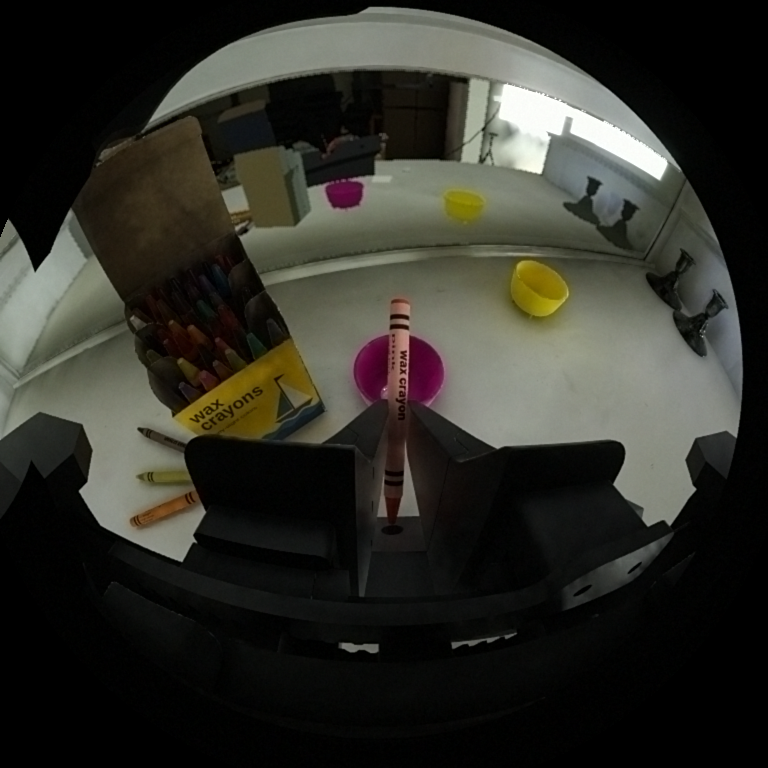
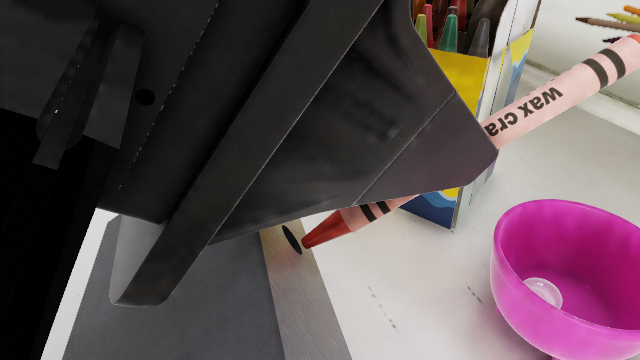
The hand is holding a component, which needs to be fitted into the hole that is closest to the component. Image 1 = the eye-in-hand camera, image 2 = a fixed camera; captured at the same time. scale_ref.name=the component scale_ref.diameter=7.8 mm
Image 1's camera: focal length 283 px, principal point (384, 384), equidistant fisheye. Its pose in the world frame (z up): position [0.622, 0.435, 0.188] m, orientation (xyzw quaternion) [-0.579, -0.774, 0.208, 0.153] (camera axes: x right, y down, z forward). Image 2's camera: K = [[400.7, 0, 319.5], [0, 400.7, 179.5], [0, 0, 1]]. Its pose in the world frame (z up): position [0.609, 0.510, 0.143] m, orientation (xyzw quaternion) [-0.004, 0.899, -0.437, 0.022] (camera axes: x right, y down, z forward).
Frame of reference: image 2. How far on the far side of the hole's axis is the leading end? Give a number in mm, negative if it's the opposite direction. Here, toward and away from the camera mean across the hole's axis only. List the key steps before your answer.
Image 2: leading end at (303, 244), hole at (292, 239)
Image 1: leading end at (391, 523), hole at (392, 529)
Let g be the gap along the axis, d the offset away from image 2's camera, and s the offset downward in image 2
s ≈ 2.7 mm
In image 2 it looks 1.8 mm out along the axis: 0.98 g + 0.22 d = 1.8
In image 1 it looks -0.1 mm across the axis (right is positive): -0.71 d + 0.71 s = -0.1
Solving: g = 1.2 mm, d = 2.8 mm
=> 2.8
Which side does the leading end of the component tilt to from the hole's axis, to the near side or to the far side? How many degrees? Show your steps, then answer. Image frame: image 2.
Leading end at (303, 244)
50 mm back along its center line: (473, 144)
If it were straight, that would be at (464, 137)
The difference has a component of 4.4 px to the near side
At about 1.13 px/mm, that's 4.4 / 1.13 = 3.9 mm
Its back end leans asin(3.9 / 50) = 4° that way, so its leading end points to the far side
=> far side, 4 degrees
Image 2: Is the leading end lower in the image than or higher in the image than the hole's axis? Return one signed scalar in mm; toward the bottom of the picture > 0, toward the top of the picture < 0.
2.7
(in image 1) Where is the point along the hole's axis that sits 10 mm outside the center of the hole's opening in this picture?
(391, 508)
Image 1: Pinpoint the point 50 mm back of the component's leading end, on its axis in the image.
(396, 405)
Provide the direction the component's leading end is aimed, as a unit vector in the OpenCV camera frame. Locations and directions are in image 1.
[-0.04, 1.00, -0.03]
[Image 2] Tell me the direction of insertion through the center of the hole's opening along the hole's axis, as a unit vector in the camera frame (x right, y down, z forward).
[-0.83, 0.56, 0.08]
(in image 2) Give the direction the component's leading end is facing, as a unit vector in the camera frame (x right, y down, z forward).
[-0.84, 0.52, 0.16]
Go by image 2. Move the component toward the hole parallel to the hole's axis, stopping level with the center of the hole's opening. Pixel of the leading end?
(299, 247)
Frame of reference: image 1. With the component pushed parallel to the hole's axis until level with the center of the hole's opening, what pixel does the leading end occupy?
(392, 525)
